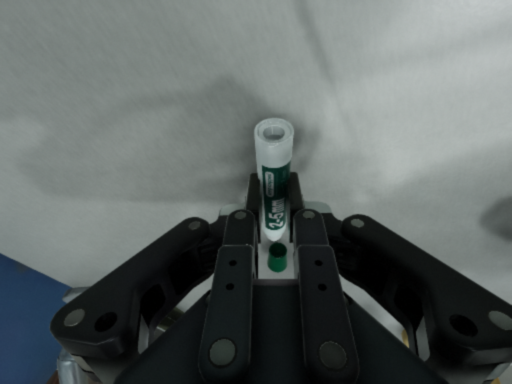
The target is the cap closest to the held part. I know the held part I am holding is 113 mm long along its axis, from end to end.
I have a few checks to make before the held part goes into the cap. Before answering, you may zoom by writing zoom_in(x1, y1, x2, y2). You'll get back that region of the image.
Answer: zoom_in(220, 190, 320, 290)
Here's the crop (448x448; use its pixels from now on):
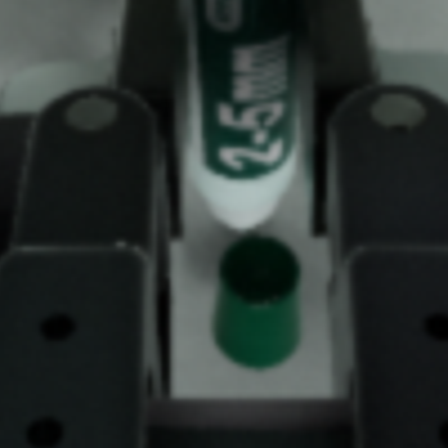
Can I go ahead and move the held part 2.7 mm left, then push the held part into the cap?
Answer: No. That move goes the wrong way. Swing the held part's back end 6° away from the camera, pivoting on its leading end. Shift the held part 2.7 mm right. Then push it straight in.
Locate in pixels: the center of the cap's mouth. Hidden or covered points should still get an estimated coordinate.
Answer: (259, 269)
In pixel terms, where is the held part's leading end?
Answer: (246, 221)
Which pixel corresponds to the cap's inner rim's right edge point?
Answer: (295, 271)
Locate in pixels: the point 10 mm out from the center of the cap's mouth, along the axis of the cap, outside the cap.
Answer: (260, 242)
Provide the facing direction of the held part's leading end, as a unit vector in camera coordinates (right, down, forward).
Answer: [0.06, 0.59, 0.81]
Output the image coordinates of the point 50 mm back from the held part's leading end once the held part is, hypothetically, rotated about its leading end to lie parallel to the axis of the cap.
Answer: (251, 41)
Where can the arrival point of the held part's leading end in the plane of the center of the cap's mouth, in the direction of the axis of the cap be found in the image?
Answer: (245, 269)
